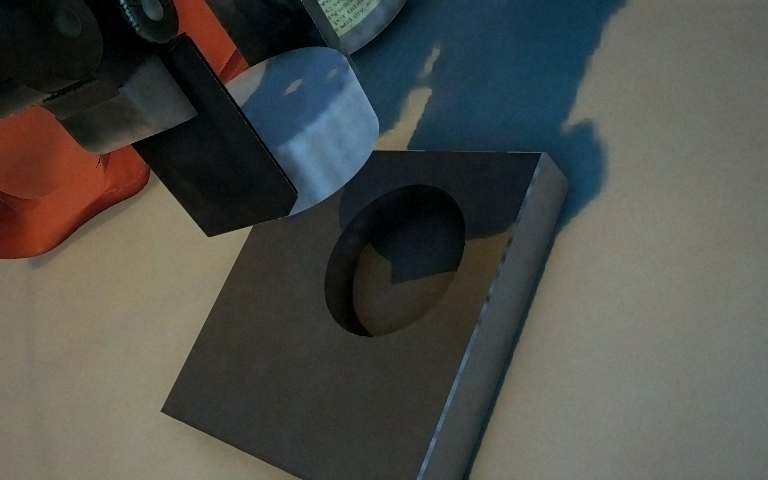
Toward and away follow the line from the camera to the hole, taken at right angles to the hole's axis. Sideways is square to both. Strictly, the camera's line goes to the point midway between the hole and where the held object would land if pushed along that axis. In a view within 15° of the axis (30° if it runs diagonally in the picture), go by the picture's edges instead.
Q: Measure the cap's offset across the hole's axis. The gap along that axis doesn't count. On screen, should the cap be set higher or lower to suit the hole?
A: lower
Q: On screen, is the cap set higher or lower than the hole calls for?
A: higher
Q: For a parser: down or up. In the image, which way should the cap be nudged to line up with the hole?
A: down
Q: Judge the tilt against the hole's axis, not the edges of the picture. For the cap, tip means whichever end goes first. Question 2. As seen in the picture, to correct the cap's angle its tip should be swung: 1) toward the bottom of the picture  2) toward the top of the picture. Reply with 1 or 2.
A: 2
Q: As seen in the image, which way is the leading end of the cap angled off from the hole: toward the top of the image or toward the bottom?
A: bottom
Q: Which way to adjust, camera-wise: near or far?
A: Near.
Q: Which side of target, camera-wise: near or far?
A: Far.
